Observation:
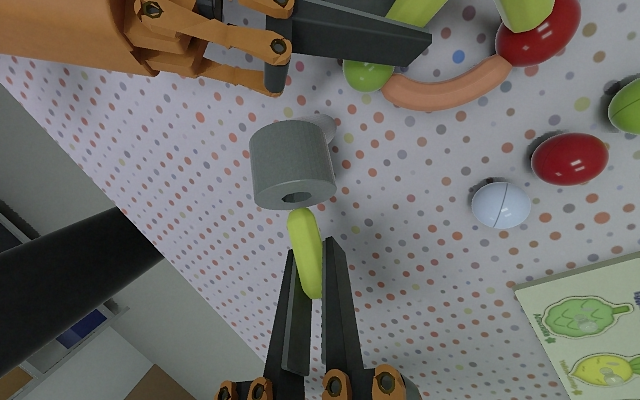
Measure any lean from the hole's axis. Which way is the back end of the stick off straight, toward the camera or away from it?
Away from the camera, by 3°.
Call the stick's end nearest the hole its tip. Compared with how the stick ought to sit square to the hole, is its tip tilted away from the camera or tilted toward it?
Toward it
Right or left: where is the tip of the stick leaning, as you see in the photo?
left
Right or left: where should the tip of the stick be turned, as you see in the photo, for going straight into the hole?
right
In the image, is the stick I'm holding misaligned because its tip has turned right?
No
